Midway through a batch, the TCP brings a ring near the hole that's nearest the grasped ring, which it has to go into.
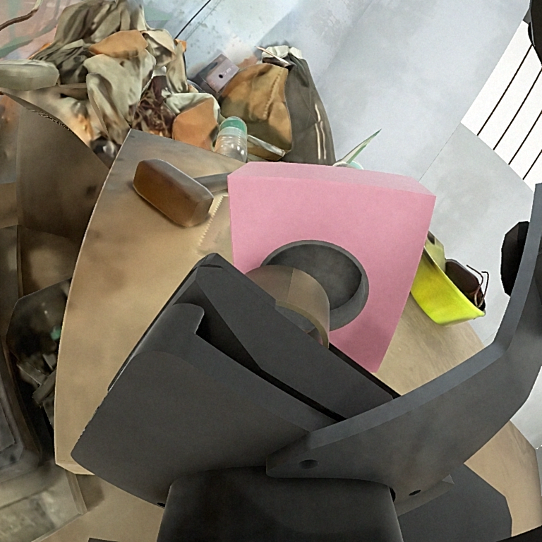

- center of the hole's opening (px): (311, 292)
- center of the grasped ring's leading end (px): (279, 306)
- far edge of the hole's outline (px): (303, 329)
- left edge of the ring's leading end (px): (231, 298)
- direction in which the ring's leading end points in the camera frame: [0.17, -0.53, 0.83]
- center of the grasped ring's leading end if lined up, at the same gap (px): (311, 295)
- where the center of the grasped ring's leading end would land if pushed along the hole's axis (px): (280, 303)
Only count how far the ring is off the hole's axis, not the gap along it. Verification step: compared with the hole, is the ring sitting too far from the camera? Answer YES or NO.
YES
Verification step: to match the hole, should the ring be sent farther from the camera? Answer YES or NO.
NO
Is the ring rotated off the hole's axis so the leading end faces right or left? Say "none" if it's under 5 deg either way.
none
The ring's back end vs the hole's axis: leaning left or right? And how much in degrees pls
1 deg right
